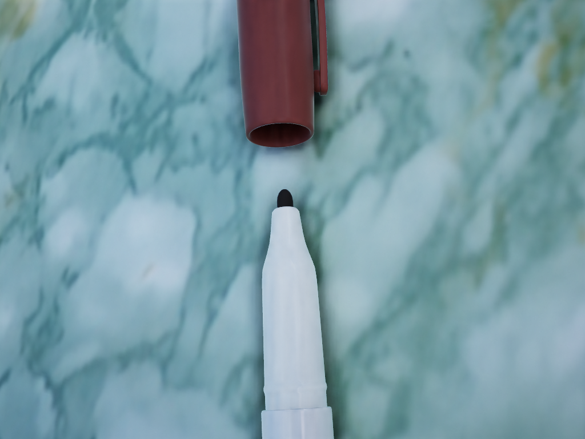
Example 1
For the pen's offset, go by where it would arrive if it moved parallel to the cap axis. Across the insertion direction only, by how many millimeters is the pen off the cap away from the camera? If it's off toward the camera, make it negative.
+2 mm
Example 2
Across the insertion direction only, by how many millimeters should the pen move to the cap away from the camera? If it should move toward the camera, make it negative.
-2 mm
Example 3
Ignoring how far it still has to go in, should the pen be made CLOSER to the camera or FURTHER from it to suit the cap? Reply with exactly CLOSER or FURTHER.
CLOSER
